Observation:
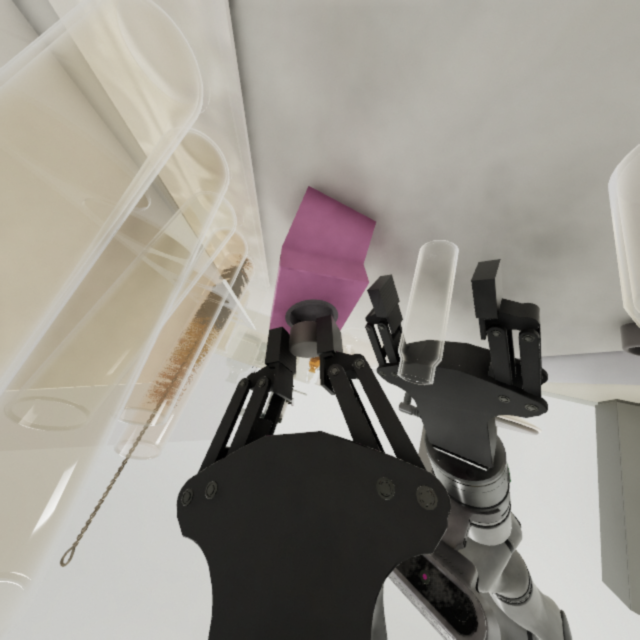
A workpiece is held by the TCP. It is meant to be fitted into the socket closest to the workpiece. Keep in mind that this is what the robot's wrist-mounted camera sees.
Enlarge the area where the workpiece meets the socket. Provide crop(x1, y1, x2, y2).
crop(250, 290, 350, 390)
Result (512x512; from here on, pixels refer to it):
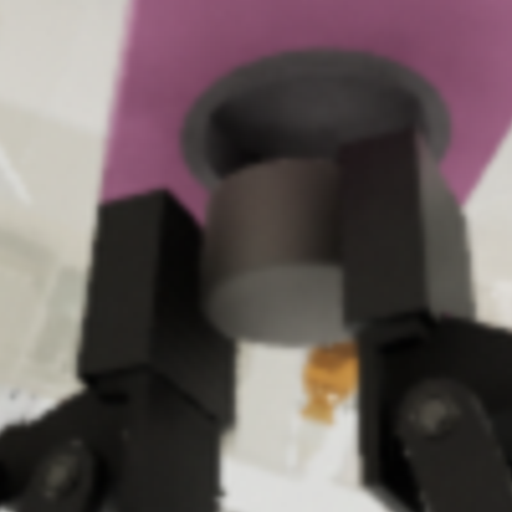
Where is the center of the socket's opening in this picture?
(317, 143)
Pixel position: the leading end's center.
(298, 207)
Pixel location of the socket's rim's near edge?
(314, 64)
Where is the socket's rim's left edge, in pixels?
(202, 148)
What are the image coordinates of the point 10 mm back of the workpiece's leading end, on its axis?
(299, 290)
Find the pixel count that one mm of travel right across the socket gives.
8.8
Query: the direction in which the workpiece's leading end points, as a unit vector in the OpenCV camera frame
[-0.04, -0.83, 0.56]
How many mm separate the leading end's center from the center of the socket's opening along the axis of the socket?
8.8 mm
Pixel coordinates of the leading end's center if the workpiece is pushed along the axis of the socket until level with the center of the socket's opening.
(296, 144)
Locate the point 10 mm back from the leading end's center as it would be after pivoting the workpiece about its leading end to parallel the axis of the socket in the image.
(302, 286)
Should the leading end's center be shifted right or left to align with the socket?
right
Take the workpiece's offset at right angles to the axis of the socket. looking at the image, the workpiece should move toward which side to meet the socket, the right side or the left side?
the right side
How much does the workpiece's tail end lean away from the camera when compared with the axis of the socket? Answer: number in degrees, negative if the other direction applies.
4.4
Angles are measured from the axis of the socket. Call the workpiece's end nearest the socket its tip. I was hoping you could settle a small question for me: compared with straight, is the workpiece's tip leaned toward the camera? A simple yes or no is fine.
Yes
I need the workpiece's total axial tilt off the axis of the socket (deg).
4.7 degrees
